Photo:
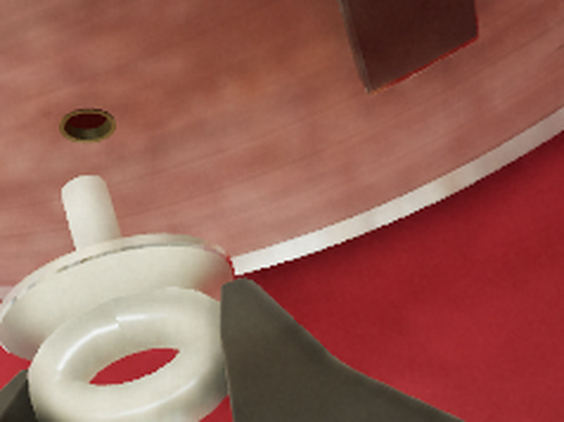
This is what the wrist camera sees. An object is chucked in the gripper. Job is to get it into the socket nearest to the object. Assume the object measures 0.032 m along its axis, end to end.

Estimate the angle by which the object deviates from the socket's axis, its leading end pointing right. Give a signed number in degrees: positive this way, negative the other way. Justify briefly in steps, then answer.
Leading end at (83, 189)
20 mm back along its center line: (125, 337)
If it were straight, that would be at (91, 347)
The difference has a component of 35.1 px right
At about 9.18 px/mm, that's 35.1 / 9.18 = 3.8 mm
Its tail end leans asin(3.8 / 20) = 11° that way, so its leading end points left
Answer: -11

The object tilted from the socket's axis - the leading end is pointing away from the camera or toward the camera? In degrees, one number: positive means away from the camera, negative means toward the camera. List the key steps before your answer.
If it were straight, the object would be seen about 60° from end-on
It's seen about 57° from end-on
Its tail end leans 60 - 57 = 3° toward the camera, so its leading end points away from the camera
Answer: 3

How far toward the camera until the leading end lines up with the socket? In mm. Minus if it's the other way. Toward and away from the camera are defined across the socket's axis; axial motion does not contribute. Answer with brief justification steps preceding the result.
Leading end at (83, 189), socket at (87, 127)
Gap along the axis ≈ 14.5 mm
Pushed straight in, it lands at (78, 92)
Its miss has a component of 35.8 px toward the camera
Scale that way ≈ 4.46 px/mm
Offset = 35.8 / 4.46 = 8.0 mm
Answer: -8.0

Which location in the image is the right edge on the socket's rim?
(110, 126)

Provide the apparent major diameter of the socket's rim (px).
45 px

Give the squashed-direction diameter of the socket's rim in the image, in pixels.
26 px

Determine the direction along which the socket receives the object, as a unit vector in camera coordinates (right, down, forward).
[-0.07, -0.89, 0.45]

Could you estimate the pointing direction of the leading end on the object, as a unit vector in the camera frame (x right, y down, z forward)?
[-0.26, -0.84, 0.48]

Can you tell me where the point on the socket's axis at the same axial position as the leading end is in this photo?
(92, 220)
